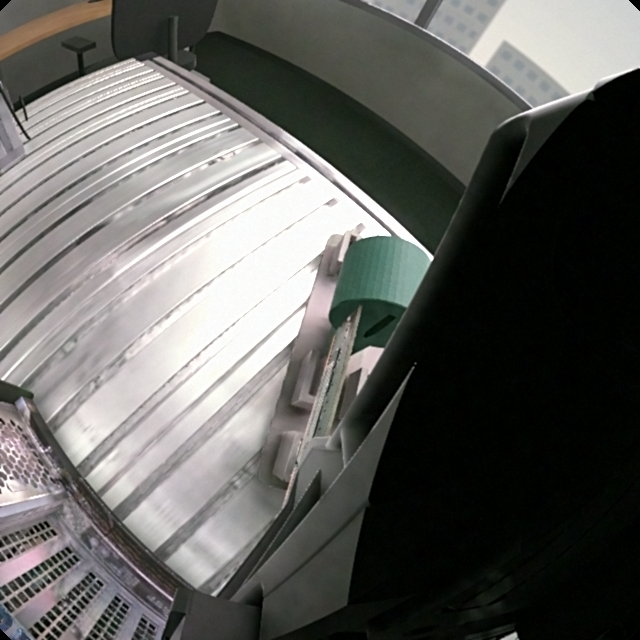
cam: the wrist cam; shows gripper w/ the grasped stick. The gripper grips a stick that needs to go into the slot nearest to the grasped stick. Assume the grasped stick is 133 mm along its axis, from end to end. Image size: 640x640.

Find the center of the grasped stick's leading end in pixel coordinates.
(347, 319)
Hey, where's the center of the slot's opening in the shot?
(377, 327)
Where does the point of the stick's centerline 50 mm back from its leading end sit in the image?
(321, 414)
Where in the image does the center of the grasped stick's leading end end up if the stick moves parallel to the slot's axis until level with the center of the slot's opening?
(348, 315)
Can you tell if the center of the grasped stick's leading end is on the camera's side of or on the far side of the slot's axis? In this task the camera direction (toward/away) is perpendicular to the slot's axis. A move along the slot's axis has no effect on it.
Camera's side
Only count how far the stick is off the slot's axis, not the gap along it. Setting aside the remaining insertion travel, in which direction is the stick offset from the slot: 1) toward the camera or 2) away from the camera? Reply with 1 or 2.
1
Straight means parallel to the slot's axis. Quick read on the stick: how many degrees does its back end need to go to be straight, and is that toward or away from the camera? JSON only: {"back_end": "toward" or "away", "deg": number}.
{"back_end": "away", "deg": 5.5}
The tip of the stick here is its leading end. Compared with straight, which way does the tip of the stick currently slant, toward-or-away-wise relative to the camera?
Away from the camera
